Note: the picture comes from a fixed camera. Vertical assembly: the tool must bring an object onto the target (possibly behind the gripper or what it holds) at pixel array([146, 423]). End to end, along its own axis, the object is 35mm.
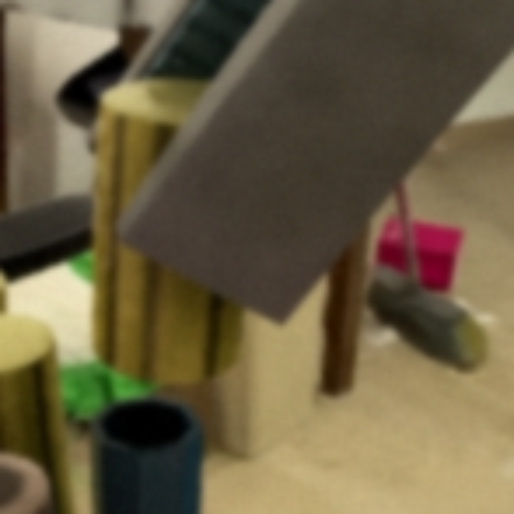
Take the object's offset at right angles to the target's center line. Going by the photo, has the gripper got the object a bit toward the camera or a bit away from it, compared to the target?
A bit away from the camera, 1.9 mm.
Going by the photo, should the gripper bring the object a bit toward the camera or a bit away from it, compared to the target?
A bit toward the camera, 1.9 mm.
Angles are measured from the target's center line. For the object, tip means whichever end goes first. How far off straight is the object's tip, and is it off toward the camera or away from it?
4°, away from the camera
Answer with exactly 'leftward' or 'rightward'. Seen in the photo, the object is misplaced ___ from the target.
rightward
